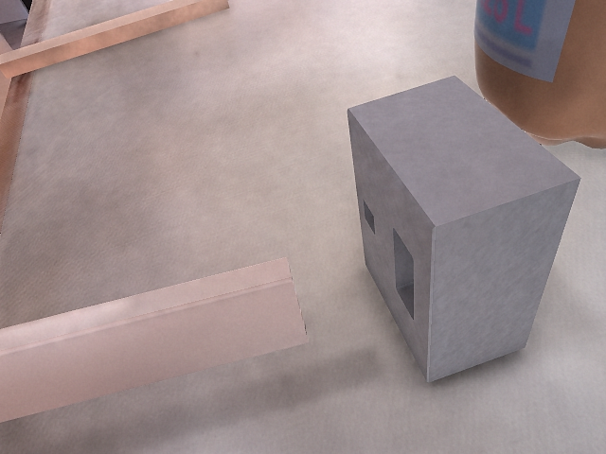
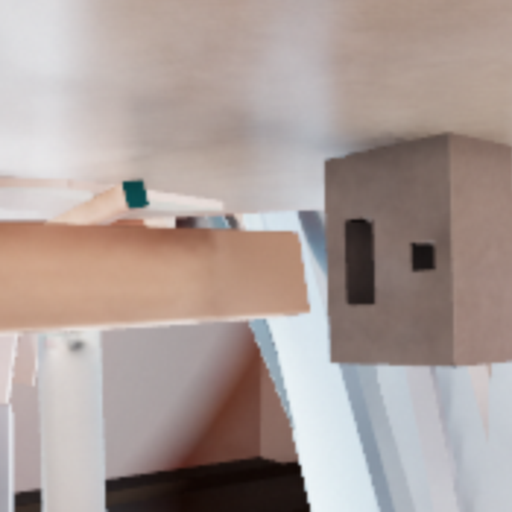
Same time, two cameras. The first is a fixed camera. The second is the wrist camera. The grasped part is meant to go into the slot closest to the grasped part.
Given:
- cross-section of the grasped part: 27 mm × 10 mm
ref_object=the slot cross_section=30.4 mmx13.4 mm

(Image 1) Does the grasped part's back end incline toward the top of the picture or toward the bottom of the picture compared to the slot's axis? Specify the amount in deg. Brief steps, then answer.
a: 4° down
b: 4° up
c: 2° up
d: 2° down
Leading end at (298, 301)
50 mm back along its center line: (127, 344)
If it were straight, that would be at (128, 359)
The difference has a component of 14.1 px toward the top of the picture
At about 3.59 px/mm, that's 14.1 / 3.59 = 3.9 mm
Its back end leans asin(3.9 / 50) = 4° that way, so its leading end points toward the bottom of the picture
Final answer: b
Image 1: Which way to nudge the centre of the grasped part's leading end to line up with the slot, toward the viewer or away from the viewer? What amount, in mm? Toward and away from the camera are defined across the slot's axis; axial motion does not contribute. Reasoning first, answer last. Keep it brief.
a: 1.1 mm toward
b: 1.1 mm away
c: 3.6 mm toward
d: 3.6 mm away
Image 1: leading end at (298, 301), slot at (403, 275)
Image 2: leading end at (293, 274), slot at (359, 262)
Let g be the gap along the axis, d the offset away from image 1's camera, and s the offset downward in image 1
s ≈ -2.9 mm
In image 1 it looks 30.6 mm out along the axis: 0.97 g + 0.25 d = 30.6
In image 2 it looks 4.6 mm across the axis (down is positive): -0.85 d - 0.52 s = 4.6
Solving: g = 32.5 mm, d = -3.6 mm
Final answer: d
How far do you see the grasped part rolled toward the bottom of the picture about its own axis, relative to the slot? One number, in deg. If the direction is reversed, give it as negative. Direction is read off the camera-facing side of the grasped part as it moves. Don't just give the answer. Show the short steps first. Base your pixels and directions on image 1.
Across its leading end, its midline runs from (295, 289) to (301, 313)
Matched to the slot, that would run from (294, 287) to (301, 315)
So it's rolled about 7° toward the top of the picture
Final answer: -7
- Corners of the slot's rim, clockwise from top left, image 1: (392, 225), (413, 258), (413, 321), (395, 289)
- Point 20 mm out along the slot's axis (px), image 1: (341, 297)
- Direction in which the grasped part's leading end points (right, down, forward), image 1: [0.97, -0.24, 0.03]
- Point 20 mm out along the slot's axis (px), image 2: (319, 261)
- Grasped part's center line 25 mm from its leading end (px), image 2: (239, 275)
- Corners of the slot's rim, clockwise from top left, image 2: (344, 220), (372, 216), (375, 304), (346, 305)
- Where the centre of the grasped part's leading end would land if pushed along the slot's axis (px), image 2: (360, 275)
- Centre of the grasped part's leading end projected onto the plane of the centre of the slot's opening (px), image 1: (403, 265)
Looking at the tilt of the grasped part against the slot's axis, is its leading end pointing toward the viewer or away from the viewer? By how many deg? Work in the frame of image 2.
5° away
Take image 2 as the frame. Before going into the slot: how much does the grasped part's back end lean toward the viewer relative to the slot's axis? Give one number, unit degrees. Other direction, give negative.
+5
